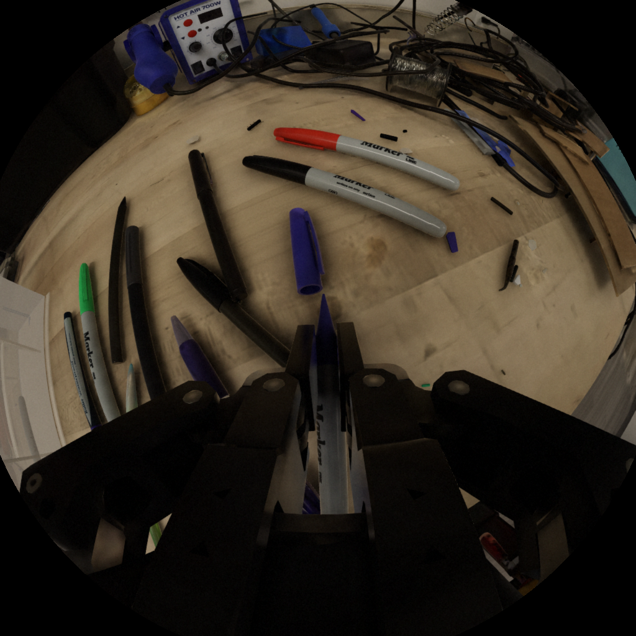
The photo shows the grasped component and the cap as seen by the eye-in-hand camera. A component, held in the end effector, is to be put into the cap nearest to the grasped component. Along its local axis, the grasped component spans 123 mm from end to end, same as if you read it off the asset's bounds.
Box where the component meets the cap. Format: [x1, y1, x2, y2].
[290, 250, 390, 350]
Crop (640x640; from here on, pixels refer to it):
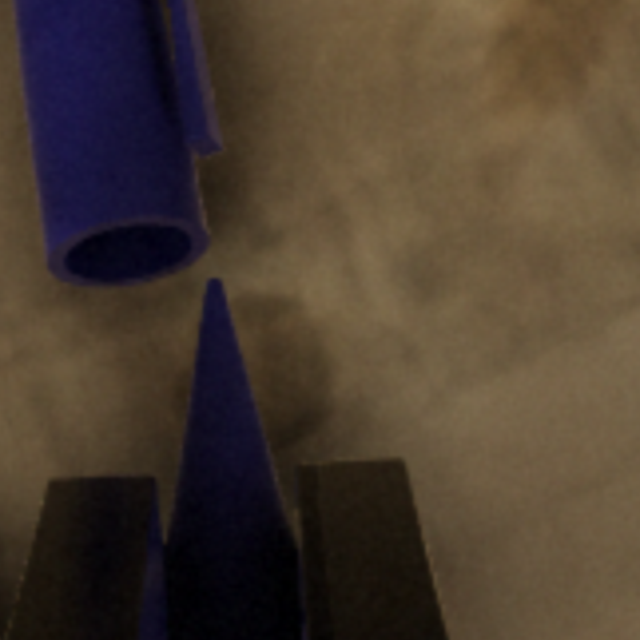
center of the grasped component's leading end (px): [214, 280]
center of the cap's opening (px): [128, 253]
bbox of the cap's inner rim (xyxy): [63, 224, 192, 280]
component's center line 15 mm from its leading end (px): [226, 486]
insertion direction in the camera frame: [-0.16, -0.94, 0.30]
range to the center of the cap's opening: 11.0 cm
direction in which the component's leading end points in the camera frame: [-0.04, -0.93, 0.37]
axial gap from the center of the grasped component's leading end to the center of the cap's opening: 4.5 mm
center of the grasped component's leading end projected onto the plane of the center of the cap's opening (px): [203, 221]
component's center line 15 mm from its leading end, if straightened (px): [253, 488]
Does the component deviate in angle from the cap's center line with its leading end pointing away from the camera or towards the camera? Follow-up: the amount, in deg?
5° away
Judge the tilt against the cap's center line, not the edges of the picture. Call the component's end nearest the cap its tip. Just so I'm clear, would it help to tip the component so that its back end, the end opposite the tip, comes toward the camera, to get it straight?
No
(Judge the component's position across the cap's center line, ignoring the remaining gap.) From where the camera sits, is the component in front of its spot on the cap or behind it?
in front
